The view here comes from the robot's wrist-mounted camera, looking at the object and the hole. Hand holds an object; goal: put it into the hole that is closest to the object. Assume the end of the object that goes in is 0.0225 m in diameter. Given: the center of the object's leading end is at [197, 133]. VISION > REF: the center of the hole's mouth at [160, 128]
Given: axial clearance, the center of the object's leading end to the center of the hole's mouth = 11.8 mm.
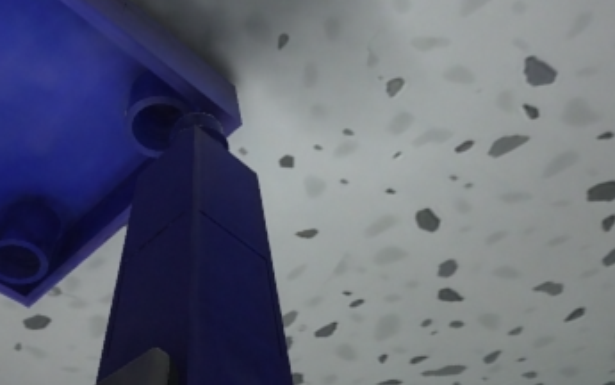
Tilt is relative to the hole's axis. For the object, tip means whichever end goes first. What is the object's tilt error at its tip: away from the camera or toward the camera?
The tip is off by 2° away from the camera.
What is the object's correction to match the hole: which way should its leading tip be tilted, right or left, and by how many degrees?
Left, 2 degrees
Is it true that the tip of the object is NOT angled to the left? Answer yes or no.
yes
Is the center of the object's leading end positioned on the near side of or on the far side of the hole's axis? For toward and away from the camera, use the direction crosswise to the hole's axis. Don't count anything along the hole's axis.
Near side
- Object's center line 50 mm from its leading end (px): [196, 229]
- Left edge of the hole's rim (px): [131, 127]
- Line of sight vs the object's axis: 34 deg
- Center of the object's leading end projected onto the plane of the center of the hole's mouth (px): [197, 116]
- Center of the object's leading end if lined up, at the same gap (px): [159, 145]
